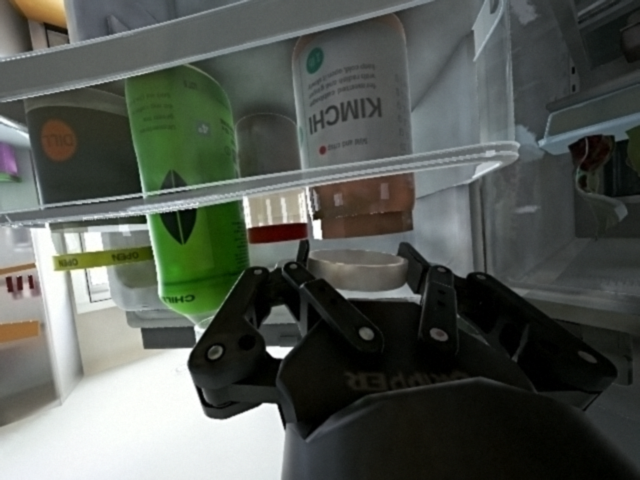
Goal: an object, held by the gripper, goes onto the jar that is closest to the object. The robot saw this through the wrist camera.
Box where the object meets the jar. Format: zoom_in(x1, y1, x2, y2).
zoom_in(270, 160, 490, 380)
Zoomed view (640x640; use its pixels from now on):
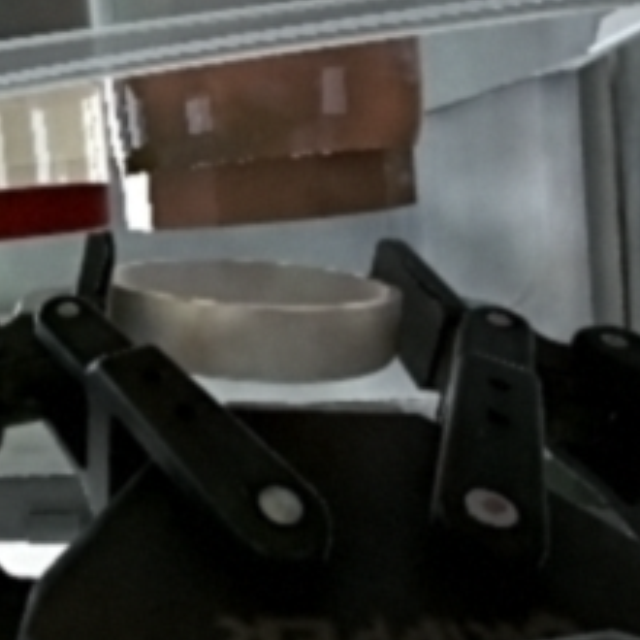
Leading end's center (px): [246, 277]
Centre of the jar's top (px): [265, 215]
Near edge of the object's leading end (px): [245, 306]
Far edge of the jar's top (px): [263, 210]
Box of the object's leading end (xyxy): [103, 258, 401, 308]
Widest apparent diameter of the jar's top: 286 px
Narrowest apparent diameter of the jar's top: 13 px
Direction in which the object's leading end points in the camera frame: [0.03, -1.00, -0.09]

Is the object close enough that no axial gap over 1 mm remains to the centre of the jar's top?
No
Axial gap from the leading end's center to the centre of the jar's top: 15.9 mm
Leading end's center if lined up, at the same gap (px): [271, 279]
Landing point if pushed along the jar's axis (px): [240, 216]

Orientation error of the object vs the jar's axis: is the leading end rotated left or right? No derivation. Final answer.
Right

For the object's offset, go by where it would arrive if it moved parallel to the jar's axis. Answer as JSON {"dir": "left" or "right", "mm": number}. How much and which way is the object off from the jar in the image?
{"dir": "left", "mm": 6.1}

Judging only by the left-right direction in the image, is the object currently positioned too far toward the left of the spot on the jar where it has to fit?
Yes
